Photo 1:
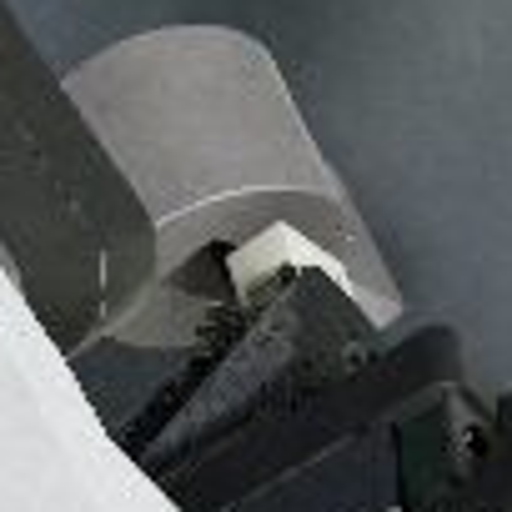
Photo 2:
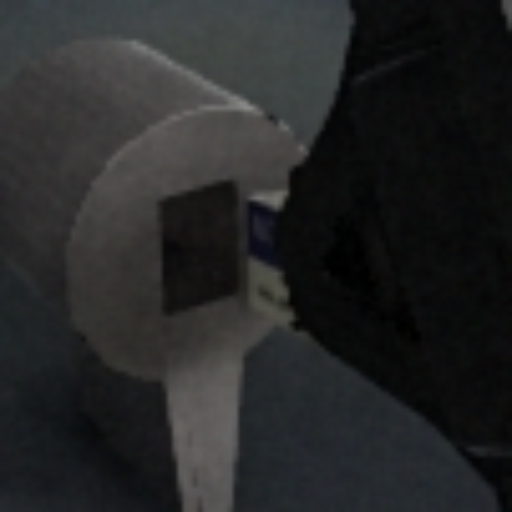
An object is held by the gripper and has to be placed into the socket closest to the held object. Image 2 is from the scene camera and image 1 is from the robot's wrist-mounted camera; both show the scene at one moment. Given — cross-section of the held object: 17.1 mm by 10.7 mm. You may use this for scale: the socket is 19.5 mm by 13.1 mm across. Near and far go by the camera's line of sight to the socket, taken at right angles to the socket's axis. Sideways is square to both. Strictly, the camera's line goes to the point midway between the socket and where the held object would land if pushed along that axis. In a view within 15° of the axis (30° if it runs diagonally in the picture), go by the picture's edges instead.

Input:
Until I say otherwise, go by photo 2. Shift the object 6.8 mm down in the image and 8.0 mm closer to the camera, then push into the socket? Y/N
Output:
No. Tilt the object's back end 6° down in the image and 7° farther from the camera, pivoting on its leading end. Twist it 6° counterclockwise, as seen from its back end. Then make that move, and push it straight in.

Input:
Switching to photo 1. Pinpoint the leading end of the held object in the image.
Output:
(284, 259)

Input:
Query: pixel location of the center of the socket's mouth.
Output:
(224, 274)

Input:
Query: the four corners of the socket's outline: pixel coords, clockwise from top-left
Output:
(155, 284), (213, 237), (290, 263), (233, 307)

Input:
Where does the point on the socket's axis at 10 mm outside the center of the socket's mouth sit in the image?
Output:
(245, 325)

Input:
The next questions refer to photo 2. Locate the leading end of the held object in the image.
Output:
(278, 247)

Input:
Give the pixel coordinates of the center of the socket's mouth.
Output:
(200, 247)

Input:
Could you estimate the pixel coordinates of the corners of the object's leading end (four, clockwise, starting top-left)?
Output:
(244, 195), (307, 185), (310, 297), (248, 309)

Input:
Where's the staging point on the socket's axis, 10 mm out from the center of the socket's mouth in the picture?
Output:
(240, 278)

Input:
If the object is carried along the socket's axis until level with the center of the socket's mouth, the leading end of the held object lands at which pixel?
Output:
(260, 234)

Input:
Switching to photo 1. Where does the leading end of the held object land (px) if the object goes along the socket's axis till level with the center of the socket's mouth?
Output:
(274, 237)

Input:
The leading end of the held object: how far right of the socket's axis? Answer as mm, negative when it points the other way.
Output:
+9.6

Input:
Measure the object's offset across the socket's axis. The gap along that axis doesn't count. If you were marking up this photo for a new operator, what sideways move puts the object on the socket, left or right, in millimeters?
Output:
Left, 9.6 mm

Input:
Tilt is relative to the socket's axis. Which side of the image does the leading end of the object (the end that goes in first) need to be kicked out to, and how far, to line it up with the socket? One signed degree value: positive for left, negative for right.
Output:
5°
